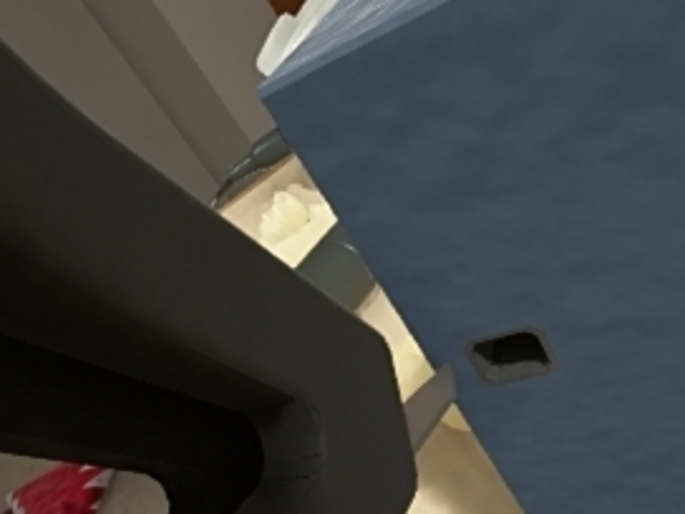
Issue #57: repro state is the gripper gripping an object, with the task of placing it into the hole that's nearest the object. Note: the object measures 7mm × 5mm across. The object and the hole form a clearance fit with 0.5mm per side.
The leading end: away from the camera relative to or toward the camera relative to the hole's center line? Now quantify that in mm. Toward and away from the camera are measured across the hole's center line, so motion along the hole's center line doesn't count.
Away, 2 mm

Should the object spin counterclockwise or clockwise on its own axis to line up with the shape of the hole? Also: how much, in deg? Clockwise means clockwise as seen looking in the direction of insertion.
0 deg

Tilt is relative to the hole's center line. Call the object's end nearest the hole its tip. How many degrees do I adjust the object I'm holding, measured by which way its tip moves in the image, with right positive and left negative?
-10°

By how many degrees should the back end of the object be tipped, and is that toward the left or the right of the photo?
10°, toward the right.

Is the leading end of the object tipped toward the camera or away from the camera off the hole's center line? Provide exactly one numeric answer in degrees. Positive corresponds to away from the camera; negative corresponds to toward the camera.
8

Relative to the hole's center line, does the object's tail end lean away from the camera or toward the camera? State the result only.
Toward
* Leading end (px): (452, 361)
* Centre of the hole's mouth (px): (510, 357)
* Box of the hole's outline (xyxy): [467, 328, 554, 383]
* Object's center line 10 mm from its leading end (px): (420, 410)
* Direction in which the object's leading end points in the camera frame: [0.38, -0.53, 0.76]
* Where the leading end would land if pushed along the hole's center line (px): (454, 356)
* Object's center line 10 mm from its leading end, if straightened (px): (434, 424)
